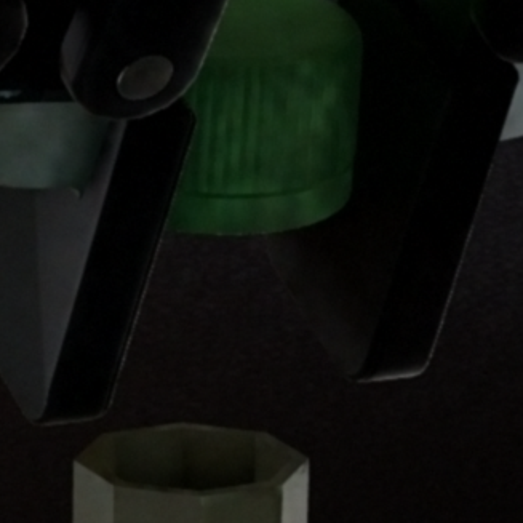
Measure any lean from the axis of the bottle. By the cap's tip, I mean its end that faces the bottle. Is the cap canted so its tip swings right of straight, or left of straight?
Left
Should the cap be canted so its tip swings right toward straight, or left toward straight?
Right
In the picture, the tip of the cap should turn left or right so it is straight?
right
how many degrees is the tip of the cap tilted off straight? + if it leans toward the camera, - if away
-5°
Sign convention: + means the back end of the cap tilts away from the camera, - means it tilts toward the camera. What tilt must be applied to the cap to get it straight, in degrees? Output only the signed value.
+5
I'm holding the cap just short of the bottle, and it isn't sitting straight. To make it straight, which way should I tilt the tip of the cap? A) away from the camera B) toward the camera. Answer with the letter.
B
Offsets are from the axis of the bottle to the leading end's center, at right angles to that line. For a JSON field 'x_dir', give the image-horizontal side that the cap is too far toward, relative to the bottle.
right
